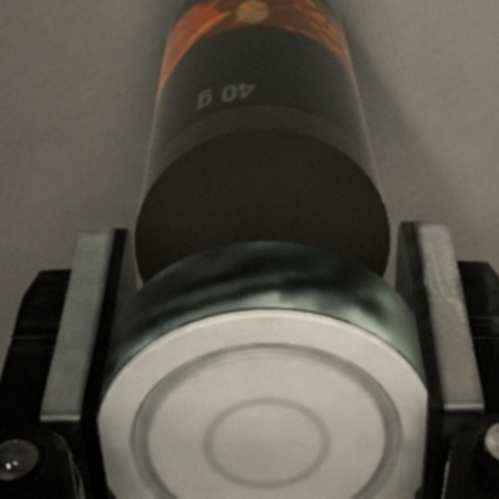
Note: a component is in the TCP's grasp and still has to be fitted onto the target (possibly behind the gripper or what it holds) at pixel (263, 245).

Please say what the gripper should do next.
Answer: Tilt the component's rear end 8° toward the viewer, pivoting on its leading end. Move the component 3.5 mm away from the viewer. Then slide it straight on.
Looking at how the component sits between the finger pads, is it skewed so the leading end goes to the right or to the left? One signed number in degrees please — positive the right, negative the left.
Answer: -1
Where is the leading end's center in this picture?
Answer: [265, 368]
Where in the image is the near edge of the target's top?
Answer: [259, 127]
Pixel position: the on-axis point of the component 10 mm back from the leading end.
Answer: [266, 427]
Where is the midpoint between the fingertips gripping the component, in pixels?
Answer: [266, 264]
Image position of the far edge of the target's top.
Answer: [266, 354]
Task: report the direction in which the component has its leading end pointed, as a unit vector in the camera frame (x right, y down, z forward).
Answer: [-0.03, -0.51, 0.86]
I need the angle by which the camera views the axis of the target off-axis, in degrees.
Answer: 30
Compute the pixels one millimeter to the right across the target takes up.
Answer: 6.4
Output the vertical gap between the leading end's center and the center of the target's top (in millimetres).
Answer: 37.3
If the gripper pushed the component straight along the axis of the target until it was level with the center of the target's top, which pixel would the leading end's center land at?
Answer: [261, 226]
